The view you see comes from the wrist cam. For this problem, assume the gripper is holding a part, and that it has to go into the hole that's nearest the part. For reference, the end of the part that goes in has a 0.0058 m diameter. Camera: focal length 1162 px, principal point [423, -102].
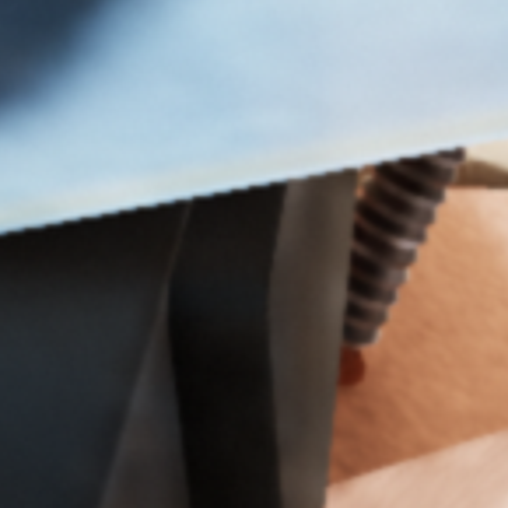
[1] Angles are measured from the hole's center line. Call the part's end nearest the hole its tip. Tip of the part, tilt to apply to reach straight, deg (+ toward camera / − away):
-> -8.3°

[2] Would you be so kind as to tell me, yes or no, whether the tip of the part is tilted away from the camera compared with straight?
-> No

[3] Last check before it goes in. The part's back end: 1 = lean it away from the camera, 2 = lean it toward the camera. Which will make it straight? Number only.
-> 2

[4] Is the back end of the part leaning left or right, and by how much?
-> Left, 9.1°

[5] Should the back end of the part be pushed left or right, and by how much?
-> Right, 9.1°

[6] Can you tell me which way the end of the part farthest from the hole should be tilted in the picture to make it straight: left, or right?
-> Right

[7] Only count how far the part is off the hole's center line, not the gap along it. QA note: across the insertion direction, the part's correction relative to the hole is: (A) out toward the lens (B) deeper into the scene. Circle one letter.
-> A

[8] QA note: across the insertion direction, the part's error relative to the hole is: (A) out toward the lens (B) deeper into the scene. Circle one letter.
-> B

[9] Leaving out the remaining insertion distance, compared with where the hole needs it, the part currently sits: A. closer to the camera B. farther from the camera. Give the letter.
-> B
